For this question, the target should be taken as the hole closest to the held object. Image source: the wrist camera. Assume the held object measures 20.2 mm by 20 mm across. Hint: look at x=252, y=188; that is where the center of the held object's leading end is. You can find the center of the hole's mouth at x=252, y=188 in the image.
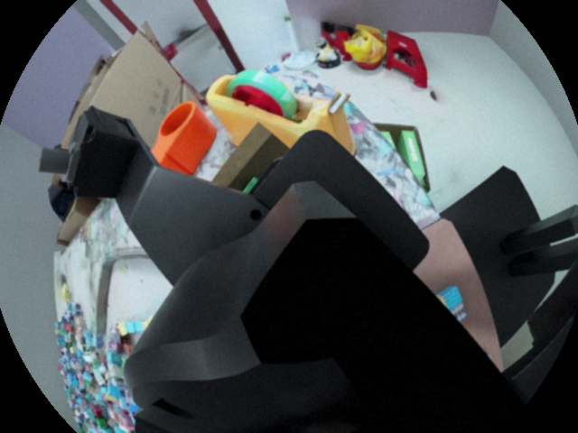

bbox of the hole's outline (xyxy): [237, 175, 266, 199]
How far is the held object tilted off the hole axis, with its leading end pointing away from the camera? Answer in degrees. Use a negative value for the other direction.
-3
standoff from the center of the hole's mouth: 2.9 mm
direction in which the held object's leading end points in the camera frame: [-0.68, -0.66, 0.32]
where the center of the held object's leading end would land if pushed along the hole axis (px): x=251, y=186
